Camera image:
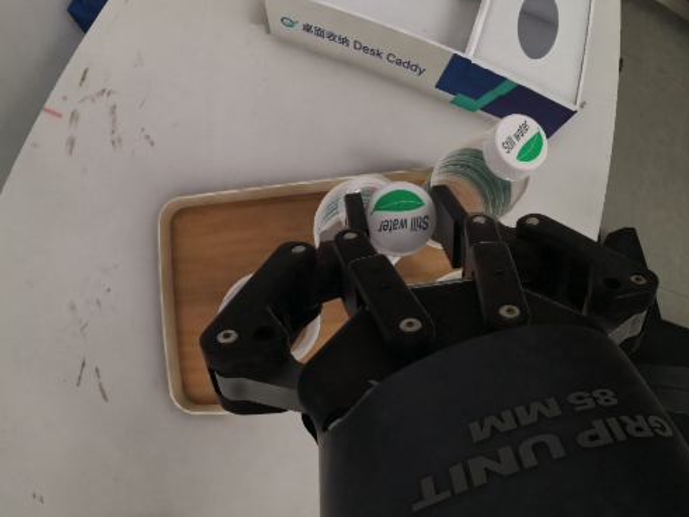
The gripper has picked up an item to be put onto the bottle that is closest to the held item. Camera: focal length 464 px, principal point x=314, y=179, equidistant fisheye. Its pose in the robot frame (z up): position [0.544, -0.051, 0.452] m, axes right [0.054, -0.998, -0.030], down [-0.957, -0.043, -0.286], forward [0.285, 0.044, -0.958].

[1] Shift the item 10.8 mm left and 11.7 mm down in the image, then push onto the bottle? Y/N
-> No. That move goes the wrong way. Tilt the item's top 2° up in the image, pivoting on its bottom. Shift the item 10.8 mm left and 11.7 mm up in the image. Then guide it straight on.
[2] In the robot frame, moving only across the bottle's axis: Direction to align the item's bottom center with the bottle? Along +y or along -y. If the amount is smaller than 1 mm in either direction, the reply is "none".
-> +y
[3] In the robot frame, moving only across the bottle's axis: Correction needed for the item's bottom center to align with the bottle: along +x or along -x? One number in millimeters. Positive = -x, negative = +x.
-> -11.1
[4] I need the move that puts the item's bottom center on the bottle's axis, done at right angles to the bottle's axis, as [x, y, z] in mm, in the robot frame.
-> [11.1, 11.4, 0.0]
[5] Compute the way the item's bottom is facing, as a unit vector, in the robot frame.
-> [0.04, -0.03, -1.00]
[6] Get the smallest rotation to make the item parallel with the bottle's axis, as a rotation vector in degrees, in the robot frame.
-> [2, 2, 0]
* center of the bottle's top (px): x=372, y=199
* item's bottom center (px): x=397, y=222
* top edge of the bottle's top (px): x=371, y=173
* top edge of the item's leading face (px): x=395, y=187
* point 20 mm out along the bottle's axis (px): x=376, y=187
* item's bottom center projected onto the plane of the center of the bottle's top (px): x=396, y=223
